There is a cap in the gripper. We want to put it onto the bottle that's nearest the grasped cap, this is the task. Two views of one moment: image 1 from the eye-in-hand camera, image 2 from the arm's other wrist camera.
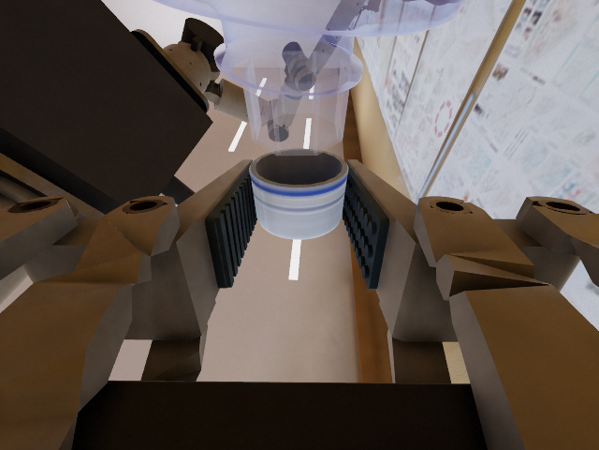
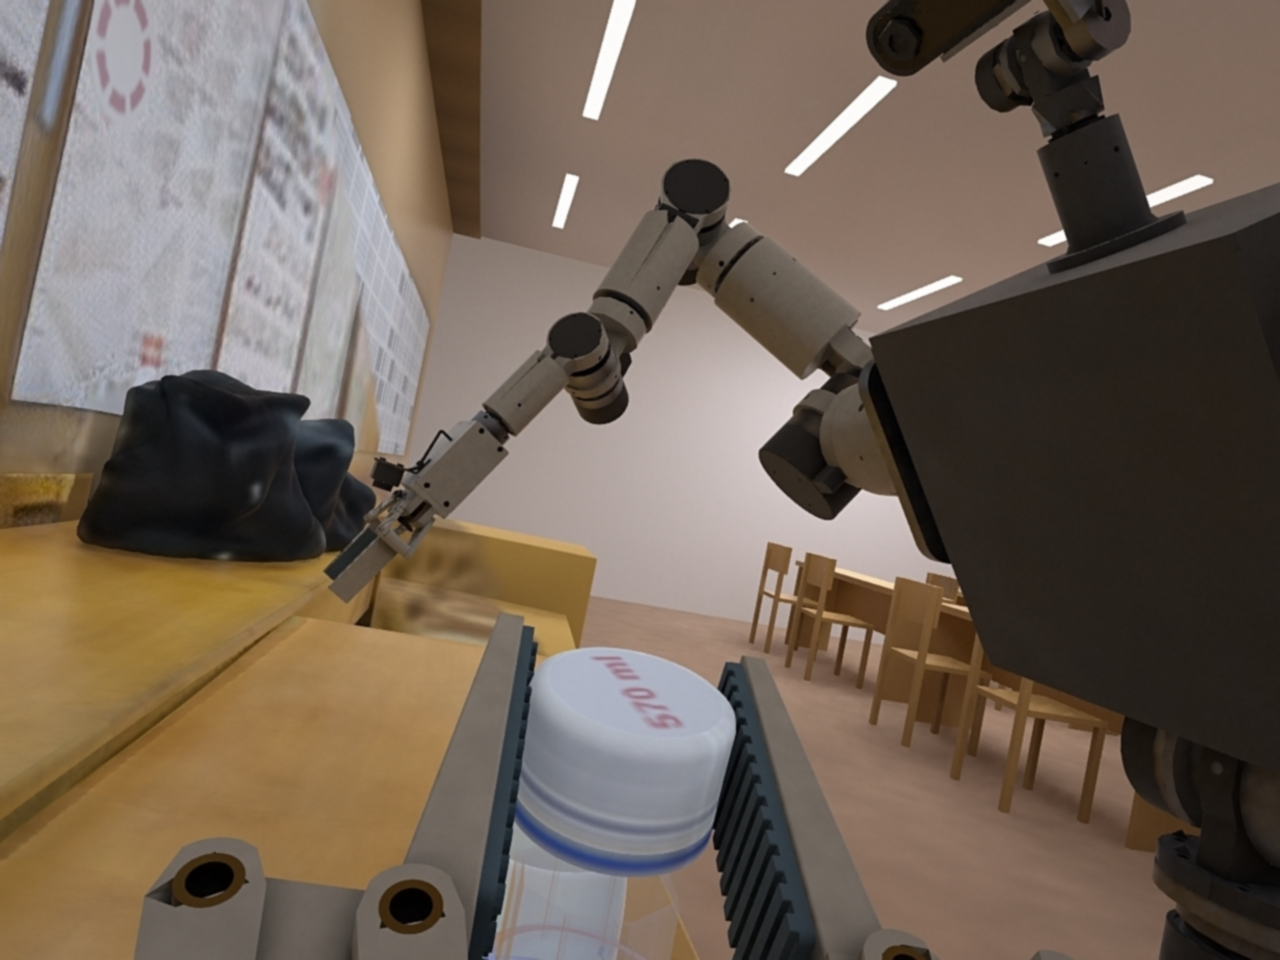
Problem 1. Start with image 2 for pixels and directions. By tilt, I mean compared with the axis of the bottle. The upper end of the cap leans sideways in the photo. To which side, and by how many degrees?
Right, 2°

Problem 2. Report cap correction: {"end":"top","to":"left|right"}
{"end":"top","to":"left"}

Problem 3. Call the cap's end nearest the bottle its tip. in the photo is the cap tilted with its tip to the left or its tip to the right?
left

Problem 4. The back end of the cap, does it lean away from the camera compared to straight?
No

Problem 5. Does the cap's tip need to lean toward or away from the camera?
It needs to lean toward the camera.

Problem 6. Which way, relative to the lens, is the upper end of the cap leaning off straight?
Toward the lens
